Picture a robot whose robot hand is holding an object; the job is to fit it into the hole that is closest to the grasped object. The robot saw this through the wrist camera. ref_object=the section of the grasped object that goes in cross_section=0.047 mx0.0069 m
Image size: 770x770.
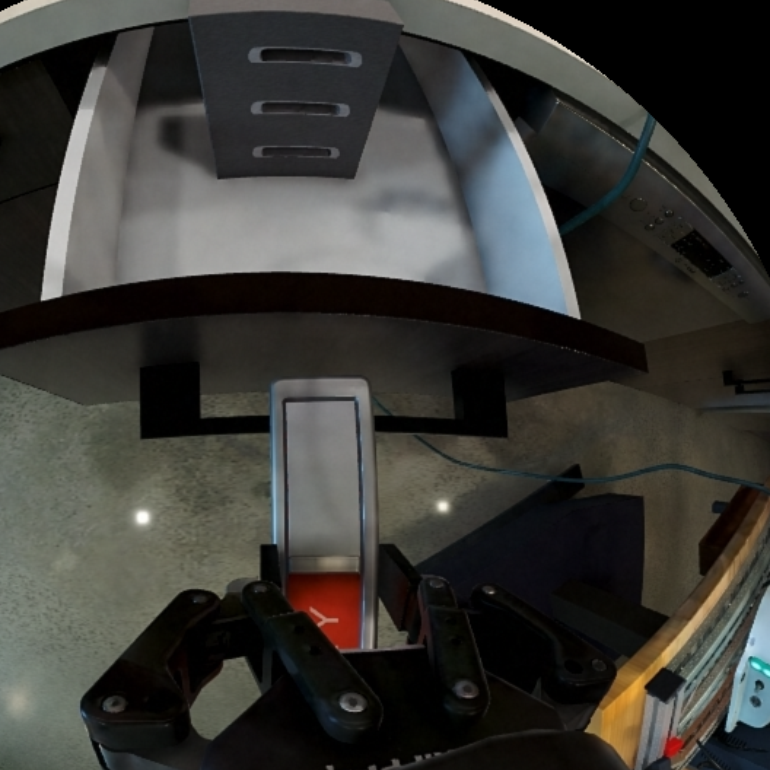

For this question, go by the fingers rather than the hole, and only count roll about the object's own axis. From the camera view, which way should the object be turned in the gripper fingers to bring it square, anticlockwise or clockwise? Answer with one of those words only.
clockwise

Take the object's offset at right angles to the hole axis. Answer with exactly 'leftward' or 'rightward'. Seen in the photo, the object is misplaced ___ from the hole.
leftward

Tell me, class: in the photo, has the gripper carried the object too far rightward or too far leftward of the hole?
It has carried it too far leftward.

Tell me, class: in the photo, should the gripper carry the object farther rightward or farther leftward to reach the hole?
It should carry it farther rightward.

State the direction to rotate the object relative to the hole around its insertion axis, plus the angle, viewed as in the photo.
clockwise, 7°

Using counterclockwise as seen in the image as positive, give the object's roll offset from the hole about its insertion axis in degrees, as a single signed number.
7

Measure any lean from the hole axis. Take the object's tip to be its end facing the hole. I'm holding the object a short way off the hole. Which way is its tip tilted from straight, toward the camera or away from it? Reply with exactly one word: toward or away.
away

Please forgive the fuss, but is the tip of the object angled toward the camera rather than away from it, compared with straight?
No
